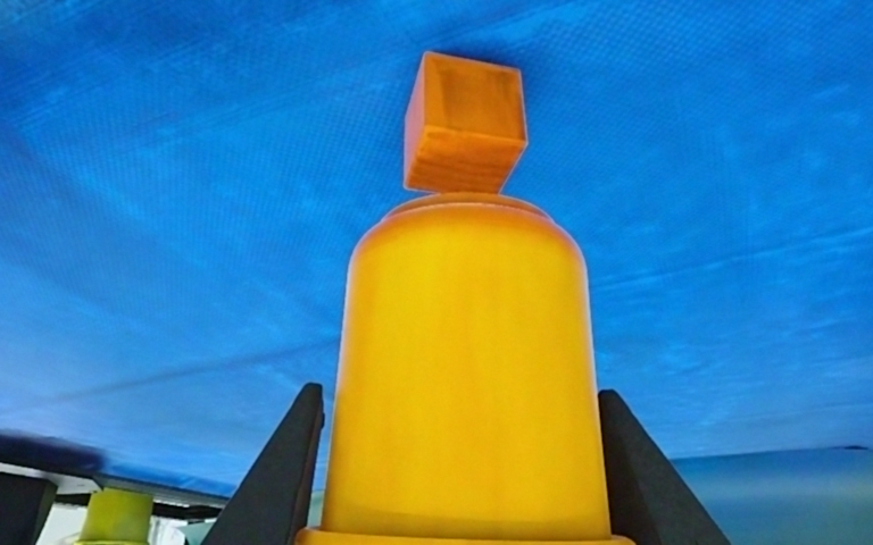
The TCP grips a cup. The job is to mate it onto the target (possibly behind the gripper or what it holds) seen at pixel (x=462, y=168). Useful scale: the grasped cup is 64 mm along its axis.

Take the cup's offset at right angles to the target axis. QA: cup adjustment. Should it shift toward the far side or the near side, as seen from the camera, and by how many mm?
Far side, 9 mm
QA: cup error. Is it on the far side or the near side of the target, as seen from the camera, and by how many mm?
Near side, 9 mm
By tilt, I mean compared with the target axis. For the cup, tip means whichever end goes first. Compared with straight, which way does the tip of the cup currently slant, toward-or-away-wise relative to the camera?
Toward the camera
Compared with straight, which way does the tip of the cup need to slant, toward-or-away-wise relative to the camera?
Away from the camera
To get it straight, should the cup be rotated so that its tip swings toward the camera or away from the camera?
Away from the camera
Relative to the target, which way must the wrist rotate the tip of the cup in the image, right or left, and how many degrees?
Left, 3 degrees
